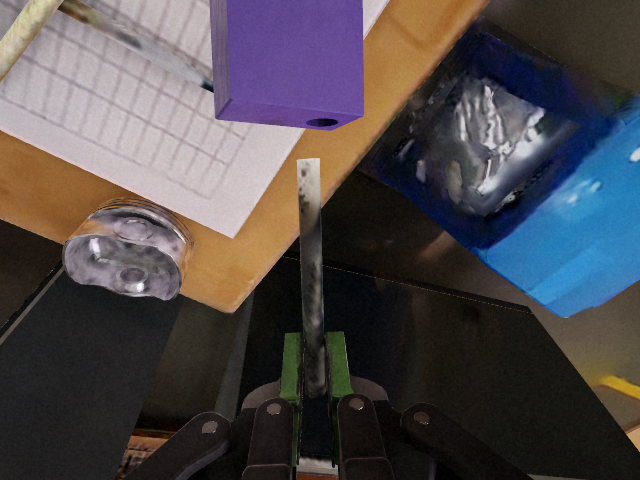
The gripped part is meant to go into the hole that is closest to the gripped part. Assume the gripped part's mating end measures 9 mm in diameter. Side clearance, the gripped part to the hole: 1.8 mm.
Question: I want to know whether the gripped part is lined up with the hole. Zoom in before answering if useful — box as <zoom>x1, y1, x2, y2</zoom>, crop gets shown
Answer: <zoom>210, 80, 380, 250</zoom>
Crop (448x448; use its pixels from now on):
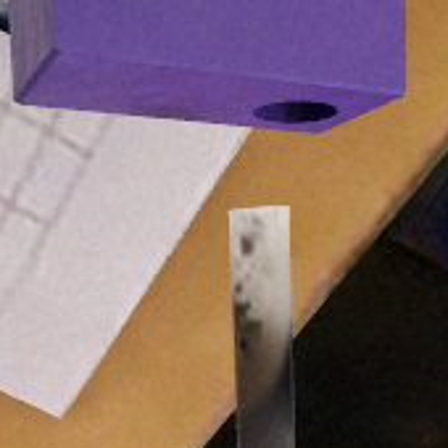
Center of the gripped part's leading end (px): (258, 207)
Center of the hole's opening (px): (295, 112)
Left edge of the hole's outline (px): (252, 113)
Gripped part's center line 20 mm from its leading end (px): (263, 342)
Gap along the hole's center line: 1.41 cm
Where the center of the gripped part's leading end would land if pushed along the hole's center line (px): (256, 109)
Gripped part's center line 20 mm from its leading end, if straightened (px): (262, 342)
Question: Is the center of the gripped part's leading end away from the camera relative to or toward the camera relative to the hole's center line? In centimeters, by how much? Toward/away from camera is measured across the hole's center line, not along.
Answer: 0.21 cm toward
